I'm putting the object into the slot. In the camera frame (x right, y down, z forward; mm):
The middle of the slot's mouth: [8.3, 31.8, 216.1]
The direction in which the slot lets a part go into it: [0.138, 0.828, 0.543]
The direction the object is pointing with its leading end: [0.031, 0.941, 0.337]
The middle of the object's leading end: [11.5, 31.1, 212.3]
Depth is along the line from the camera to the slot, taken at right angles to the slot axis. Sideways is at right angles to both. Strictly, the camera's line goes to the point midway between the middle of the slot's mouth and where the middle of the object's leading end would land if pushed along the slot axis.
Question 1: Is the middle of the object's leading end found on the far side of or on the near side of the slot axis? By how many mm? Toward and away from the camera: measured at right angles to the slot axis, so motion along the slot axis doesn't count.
near side, 3 mm

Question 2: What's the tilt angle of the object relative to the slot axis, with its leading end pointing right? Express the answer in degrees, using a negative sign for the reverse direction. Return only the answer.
-6.8

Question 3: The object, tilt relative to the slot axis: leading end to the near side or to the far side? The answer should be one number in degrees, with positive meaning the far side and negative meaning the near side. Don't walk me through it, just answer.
-13.3

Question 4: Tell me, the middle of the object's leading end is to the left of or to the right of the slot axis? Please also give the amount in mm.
right, 3 mm
